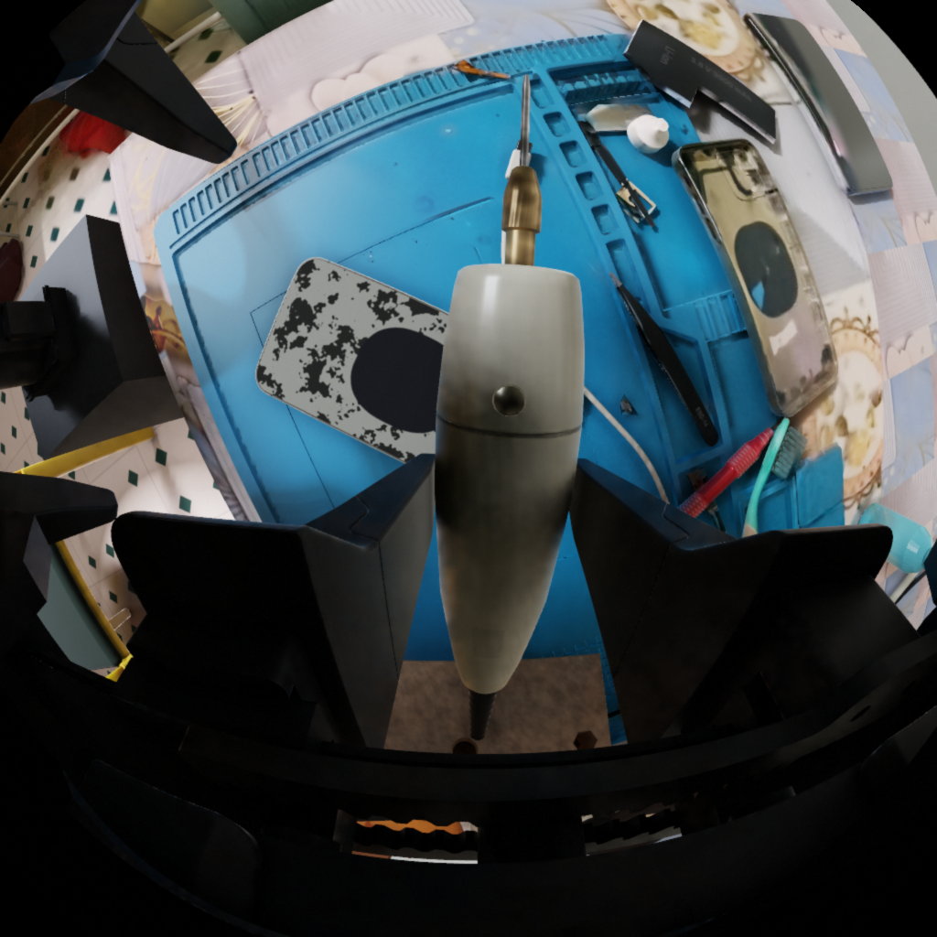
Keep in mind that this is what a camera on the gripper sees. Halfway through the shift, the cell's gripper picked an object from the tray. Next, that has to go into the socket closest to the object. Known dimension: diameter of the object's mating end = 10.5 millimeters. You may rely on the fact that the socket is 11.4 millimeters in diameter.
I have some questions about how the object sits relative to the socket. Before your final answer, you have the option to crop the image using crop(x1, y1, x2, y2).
crop(420, 690, 530, 800)
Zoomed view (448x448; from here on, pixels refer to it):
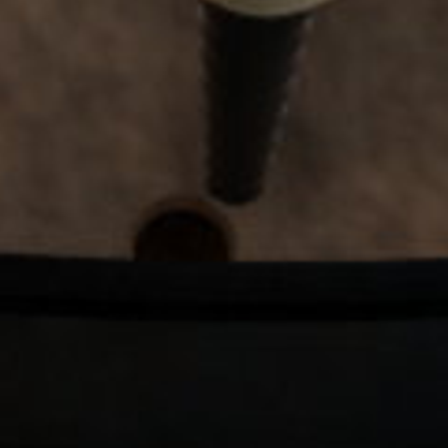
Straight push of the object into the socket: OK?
No. Swing the object's tail end 28° toward the bottom of the picture, pivoting on its leading end. Shift the object 5.3 mm to the left and 6.9 mm toward the bottom of the picture. Then slide it straight in.
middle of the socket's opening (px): [182, 245]
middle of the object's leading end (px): [235, 180]
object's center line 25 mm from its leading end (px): [251, 44]
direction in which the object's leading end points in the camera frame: [-0.05, 0.93, 0.37]
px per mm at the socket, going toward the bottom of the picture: 8.8
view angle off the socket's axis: 2°
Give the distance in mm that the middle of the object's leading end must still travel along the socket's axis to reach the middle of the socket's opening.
Hard to tell when looking along the axis: about 3 to 23 mm. A side view would help.
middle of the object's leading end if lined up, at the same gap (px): [182, 243]
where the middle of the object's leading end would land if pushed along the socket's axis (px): [232, 184]
